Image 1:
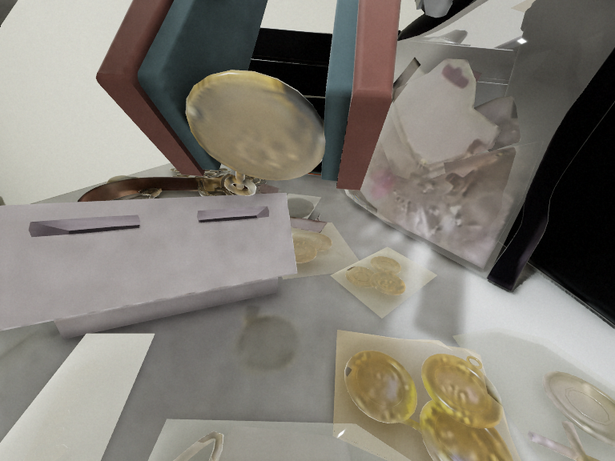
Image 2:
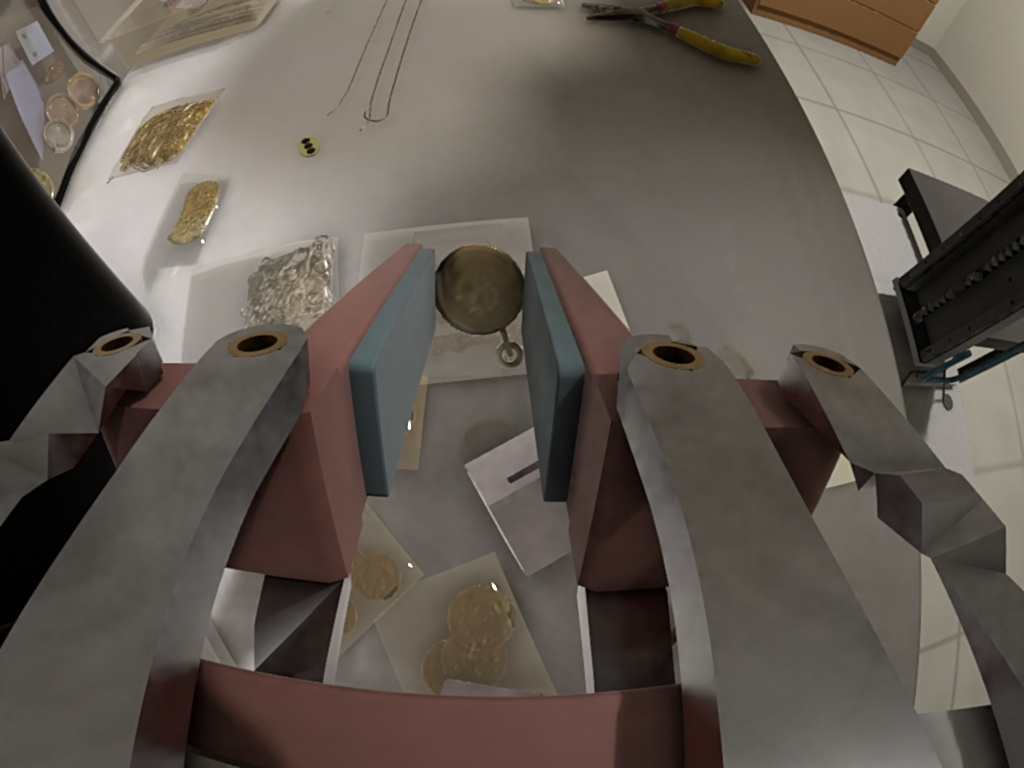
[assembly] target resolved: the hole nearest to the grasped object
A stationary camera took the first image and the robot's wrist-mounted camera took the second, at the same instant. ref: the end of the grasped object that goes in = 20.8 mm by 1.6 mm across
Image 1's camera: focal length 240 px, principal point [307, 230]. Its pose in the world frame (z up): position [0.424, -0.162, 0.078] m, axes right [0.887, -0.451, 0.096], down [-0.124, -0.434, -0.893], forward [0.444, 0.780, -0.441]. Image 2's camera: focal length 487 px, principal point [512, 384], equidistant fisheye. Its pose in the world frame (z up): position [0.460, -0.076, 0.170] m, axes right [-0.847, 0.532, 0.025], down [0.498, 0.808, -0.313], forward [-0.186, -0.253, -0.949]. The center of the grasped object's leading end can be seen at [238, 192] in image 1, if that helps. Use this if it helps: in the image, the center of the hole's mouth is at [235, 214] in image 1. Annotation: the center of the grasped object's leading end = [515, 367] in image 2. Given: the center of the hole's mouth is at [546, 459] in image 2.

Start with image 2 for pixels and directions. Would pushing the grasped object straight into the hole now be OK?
No. Swing the grasped object's back end 9° farther from the camera, pivoting on its leading end. Twist it 20° counterclockwise, as seen from its back end. Shift the grasped object 0.25 cm left. Then push it straight in.
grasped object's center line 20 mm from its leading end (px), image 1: [257, 142]
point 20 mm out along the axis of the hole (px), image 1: [244, 200]
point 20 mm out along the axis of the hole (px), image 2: [515, 392]
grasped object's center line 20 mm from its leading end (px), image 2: [480, 293]
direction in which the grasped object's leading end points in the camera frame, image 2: [0.39, 0.81, 0.43]
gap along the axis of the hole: 2.60 cm
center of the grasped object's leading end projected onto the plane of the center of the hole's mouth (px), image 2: [555, 455]
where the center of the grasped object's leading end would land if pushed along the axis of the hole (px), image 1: [227, 213]
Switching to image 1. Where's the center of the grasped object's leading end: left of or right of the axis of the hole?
left
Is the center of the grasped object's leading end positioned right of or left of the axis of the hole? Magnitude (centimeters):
0.25 cm left
